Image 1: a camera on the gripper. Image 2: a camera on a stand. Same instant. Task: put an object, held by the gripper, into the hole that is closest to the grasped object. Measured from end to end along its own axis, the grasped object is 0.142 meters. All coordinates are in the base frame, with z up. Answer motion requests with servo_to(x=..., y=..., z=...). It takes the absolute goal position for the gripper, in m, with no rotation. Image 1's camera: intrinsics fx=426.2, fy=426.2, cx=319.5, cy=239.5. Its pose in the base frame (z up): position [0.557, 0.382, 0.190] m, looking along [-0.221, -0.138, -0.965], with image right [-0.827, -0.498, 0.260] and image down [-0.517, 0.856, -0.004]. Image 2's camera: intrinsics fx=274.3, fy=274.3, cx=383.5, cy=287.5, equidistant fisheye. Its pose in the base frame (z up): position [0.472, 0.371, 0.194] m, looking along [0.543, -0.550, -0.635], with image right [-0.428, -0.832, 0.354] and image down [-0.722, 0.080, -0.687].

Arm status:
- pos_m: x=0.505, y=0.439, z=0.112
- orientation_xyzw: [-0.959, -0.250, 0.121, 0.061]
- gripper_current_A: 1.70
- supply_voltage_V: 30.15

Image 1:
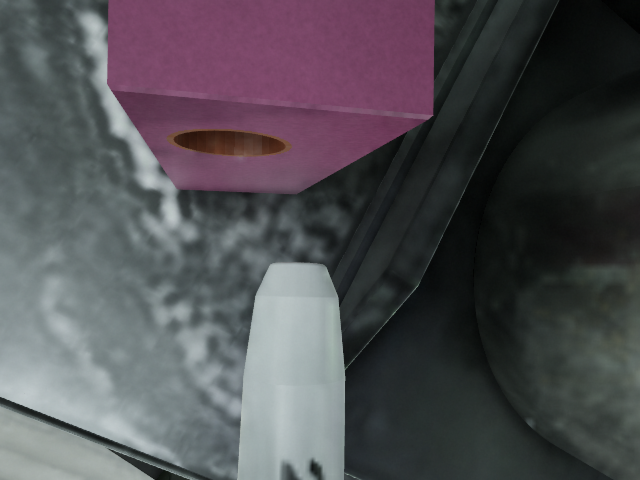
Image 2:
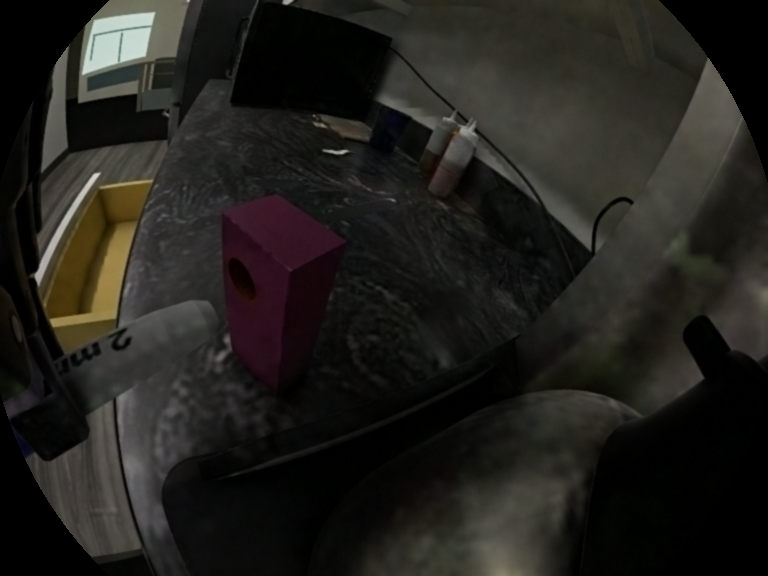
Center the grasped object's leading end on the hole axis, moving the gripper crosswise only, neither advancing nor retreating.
servo_to(x=0.516, y=0.445, z=0.106)
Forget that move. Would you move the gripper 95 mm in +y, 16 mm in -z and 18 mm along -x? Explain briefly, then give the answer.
Now at x=0.505, y=0.439, z=0.112
Move by x=-0.018, y=0.095, z=-0.016
x: 0.505 - 0.018 = 0.487
y: 0.439 + 0.095 = 0.534
z: 0.112 - 0.016 = 0.096
=> servo_to(x=0.487, y=0.534, z=0.096)
